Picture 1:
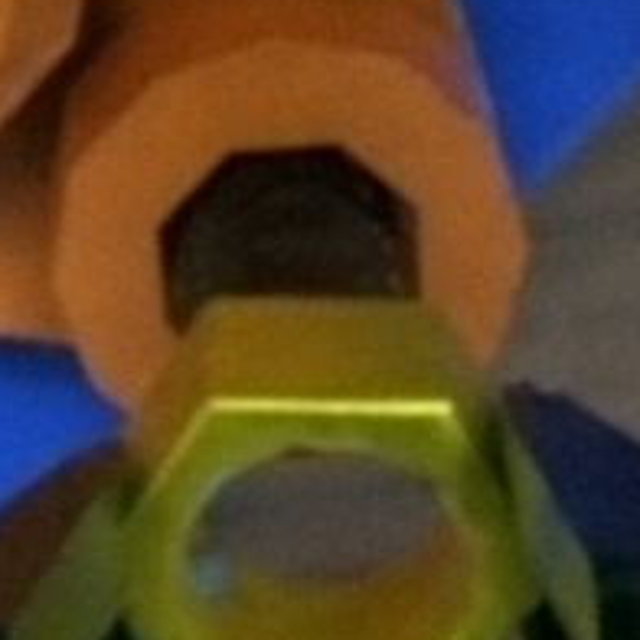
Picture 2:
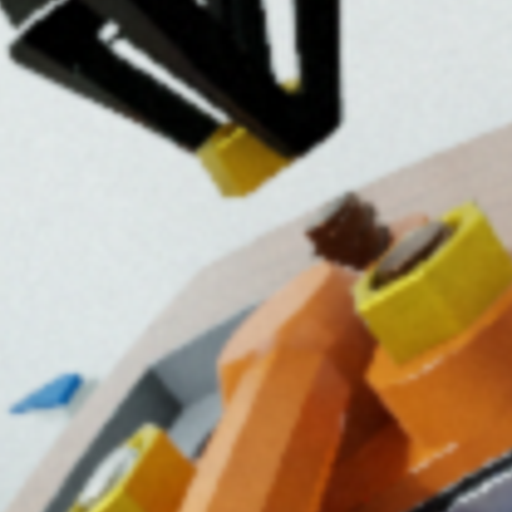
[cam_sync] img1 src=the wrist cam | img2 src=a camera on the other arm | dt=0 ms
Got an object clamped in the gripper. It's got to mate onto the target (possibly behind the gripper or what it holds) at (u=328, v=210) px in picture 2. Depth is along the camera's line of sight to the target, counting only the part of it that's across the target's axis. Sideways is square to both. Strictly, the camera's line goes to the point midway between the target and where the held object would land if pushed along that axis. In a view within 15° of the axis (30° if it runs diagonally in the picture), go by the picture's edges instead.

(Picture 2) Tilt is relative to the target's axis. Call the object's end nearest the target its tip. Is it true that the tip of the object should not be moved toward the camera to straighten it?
No
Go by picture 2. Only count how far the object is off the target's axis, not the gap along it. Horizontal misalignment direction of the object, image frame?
left
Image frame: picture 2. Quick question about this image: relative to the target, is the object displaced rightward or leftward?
It's displaced leftward.
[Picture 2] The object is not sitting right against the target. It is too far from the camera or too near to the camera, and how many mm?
Too near to the camera, by 1.0 mm.
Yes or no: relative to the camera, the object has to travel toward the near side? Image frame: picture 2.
No
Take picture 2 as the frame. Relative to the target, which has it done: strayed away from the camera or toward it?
toward
